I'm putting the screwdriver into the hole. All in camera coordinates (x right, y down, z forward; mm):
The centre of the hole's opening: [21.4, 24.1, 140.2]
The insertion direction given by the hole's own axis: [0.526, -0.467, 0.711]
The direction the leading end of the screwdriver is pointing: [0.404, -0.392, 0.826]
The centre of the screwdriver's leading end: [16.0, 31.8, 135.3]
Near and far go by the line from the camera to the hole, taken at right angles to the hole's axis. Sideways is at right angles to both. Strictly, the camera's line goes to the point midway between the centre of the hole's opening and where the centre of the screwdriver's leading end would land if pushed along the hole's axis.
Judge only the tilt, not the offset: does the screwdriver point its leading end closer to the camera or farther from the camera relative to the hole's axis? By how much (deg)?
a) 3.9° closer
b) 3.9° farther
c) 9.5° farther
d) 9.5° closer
c
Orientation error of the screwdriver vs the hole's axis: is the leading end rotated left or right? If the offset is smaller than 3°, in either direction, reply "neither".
Left
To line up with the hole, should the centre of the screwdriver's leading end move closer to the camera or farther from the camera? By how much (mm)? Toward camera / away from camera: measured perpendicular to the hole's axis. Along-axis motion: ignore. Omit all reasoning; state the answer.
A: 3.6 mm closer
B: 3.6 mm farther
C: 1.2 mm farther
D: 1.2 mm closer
A
